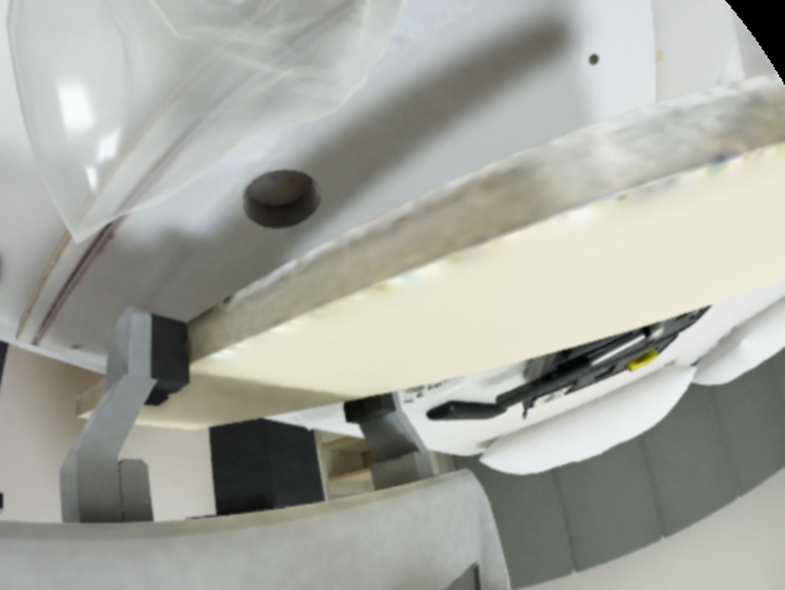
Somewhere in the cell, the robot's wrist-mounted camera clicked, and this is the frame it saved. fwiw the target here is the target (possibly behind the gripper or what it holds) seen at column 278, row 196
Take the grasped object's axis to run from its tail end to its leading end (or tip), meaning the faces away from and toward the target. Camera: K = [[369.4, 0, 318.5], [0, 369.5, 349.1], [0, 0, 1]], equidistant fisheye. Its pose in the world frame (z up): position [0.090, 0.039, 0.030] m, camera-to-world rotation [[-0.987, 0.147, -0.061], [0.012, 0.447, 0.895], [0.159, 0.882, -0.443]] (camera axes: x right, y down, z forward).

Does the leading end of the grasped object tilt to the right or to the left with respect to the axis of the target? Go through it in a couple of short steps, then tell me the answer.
Leading end at (348, 330)
10 mm back along its center line: (352, 365)
If it were straight, that would be at (356, 363)
The difference has a component of 4.1 px to the left
At about 3.71 px/mm, that's 4.1 / 3.71 = 1.1 mm
Its tail end leans asin(1.1 / 10) = 6° that way, so its leading end points to the right
Answer: right
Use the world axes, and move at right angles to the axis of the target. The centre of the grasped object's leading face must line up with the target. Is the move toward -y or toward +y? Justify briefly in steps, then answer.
Move to the right ≈ -14.1 mm, along [-1.00, -0.09, 0.00]
Move away from the viewer ≈ 0.3 mm, along [-0.09, 1.00, 0.00]
y: -14.1 × -0.09 + 0.3 × 1.0 = 1.6 mm
Answer: +y
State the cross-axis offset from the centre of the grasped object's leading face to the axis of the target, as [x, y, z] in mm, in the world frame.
[14.0, 1.6, 0.0]
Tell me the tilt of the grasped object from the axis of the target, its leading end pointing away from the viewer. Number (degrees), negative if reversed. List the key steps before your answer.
Leading end at (348, 330)
10 mm back along its center line: (352, 365)
If it were straight, that would be at (356, 363)
The difference has a component of 2.1 px away from the viewer
At about 1.47 px/mm, that's 2.1 / 1.47 = 1.4 mm
Its tail end leans asin(1.4 / 10) = 8° that way, so its leading end points toward the viewer
Answer: -8
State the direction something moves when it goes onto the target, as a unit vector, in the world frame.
[0.00, 0.00, -1.00]
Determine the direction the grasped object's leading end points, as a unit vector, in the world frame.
[-0.10, -0.15, -0.98]
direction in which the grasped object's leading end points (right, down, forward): [-0.06, -0.95, 0.30]
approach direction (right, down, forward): [-0.16, -0.88, 0.44]
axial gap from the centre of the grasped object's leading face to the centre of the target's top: 62.6 mm
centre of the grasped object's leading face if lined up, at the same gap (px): (299, 340)
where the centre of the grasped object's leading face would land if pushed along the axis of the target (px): (314, 189)
